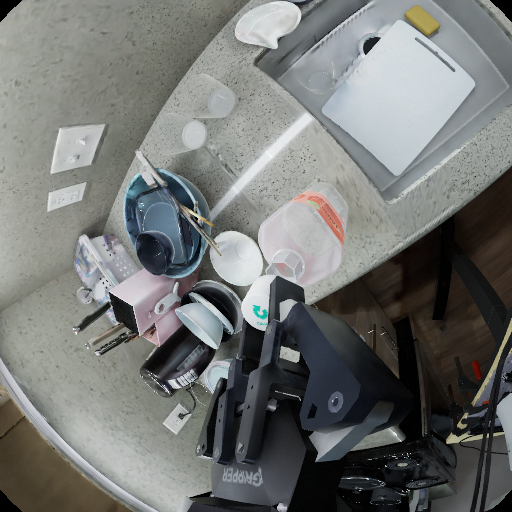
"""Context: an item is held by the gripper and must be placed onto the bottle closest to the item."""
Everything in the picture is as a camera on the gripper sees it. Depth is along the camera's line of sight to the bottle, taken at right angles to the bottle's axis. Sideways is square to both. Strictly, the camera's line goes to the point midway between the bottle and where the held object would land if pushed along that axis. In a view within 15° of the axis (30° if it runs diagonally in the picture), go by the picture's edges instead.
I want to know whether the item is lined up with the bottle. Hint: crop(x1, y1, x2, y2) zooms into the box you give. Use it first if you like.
crop(240, 240, 340, 340)
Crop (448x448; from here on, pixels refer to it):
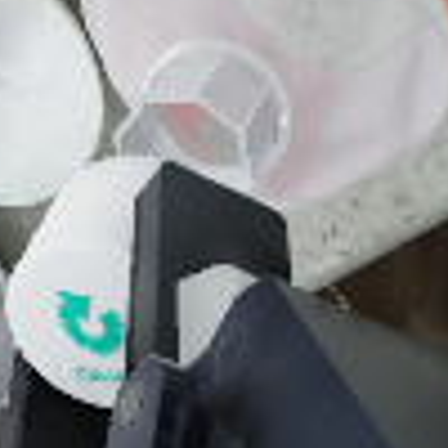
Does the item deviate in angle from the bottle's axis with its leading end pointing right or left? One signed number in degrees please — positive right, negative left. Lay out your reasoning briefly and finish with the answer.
Leading end at [150, 245]
20 mm back along its center line: [108, 317]
If it were straight, that would be at [104, 316]
The difference has a component of 4.2 px right
At about 6.89 px/mm, that's 4.2 / 6.89 = 0.6 mm
Its back end leans asin(0.6 / 20) = 2° that way, so its leading end points left
=> -2
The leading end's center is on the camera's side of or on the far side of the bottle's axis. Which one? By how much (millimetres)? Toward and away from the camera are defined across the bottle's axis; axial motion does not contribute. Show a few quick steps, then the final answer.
Leading end at [150, 245], bottle at [181, 159]
Gap along the axis ≈ 31.9 mm
Pushed straight on, it lands at [206, 155]
Its miss has a component of 16.5 px towards the camera
Scale that way ≈ 4.56 px/mm
Offset = 16.5 / 4.56 = 3.6 mm
=> Camera's side, 3.6 mm
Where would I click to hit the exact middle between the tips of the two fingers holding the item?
[145, 279]
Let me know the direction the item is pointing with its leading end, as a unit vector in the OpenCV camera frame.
[0.36, -0.39, 0.85]
